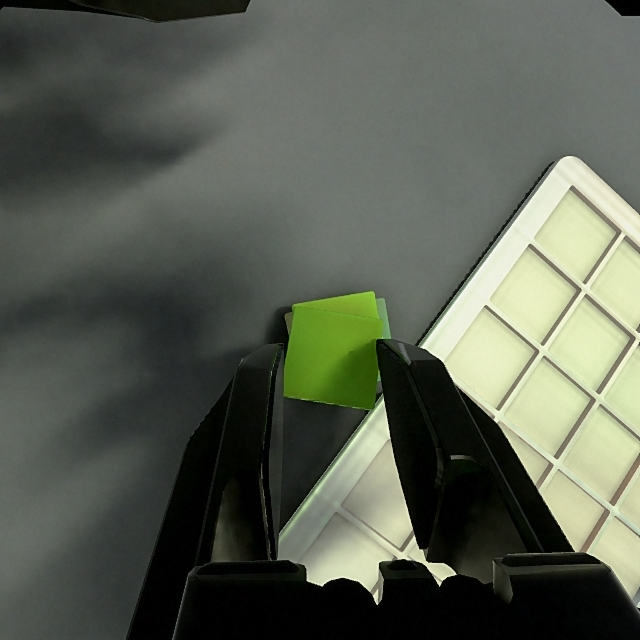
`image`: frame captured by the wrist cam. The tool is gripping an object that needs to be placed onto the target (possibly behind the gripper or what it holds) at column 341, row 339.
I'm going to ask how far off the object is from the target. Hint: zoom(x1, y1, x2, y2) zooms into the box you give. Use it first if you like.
zoom(190, 210, 420, 440)
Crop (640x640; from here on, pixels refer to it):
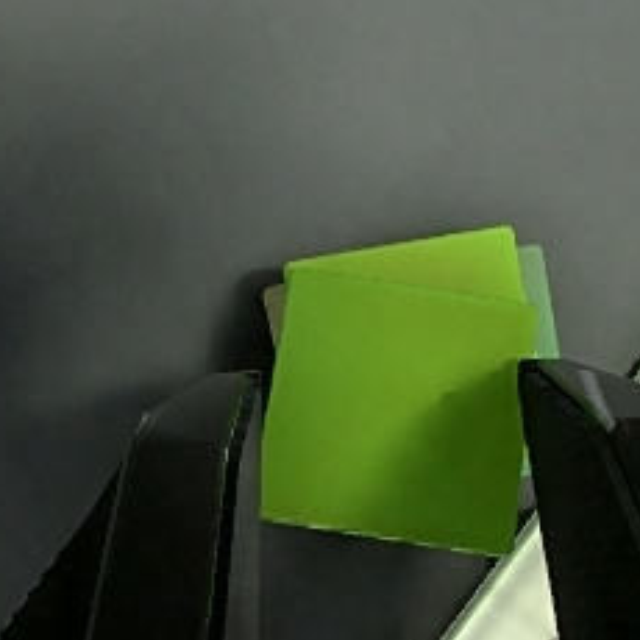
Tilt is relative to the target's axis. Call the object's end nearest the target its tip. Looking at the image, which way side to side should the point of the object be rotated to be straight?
Left
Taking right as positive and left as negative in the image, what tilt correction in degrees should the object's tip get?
-6°
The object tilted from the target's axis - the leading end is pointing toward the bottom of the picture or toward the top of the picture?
down
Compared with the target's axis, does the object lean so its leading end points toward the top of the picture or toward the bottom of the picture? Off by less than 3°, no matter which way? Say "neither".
down
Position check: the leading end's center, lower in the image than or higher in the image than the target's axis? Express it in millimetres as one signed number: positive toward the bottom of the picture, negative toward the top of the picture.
+5
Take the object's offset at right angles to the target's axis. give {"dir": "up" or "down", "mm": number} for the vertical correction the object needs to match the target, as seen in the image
{"dir": "up", "mm": 5}
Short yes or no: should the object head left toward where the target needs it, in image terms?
No
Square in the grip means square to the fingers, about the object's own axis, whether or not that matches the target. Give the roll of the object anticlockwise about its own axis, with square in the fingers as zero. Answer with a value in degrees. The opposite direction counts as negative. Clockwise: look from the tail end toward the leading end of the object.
-9
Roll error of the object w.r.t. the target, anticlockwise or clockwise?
clockwise
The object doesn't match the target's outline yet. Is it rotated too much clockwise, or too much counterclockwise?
It's rotated too much clockwise.
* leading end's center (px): x=396, y=412
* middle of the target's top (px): x=421, y=359
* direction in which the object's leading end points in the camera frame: [-0.04, 0.32, 0.95]
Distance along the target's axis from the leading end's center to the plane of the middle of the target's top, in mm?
Can't tell exactly when looking along the axis: roughly 2 to 15 mm. A look from the side would settle it.
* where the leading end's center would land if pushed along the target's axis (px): x=385, y=408
